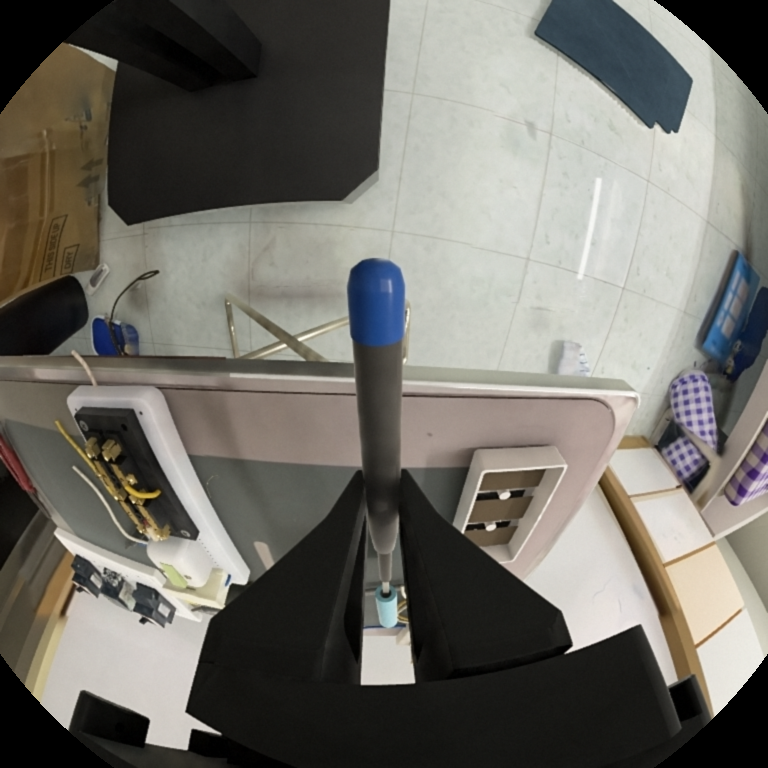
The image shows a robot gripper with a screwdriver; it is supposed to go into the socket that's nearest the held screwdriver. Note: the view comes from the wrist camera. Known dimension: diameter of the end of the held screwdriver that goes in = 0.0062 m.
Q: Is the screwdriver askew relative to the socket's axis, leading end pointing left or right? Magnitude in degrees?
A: Left, 1 degree

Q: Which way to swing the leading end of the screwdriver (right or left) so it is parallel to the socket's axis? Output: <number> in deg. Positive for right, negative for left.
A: 1

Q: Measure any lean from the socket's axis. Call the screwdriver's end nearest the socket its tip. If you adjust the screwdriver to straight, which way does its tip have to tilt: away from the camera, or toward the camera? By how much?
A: Toward the camera, 6 degrees
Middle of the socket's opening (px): (385, 593)
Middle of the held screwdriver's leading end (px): (386, 592)
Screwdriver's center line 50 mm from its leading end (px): (385, 564)
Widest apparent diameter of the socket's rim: 11 px
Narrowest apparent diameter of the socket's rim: 9 px
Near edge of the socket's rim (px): (386, 598)
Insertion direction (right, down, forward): [0.04, 0.86, 0.50]
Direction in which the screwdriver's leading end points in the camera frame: [0.02, 0.81, 0.59]
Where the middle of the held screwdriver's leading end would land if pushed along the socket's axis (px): (386, 594)
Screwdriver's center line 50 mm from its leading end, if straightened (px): (382, 555)
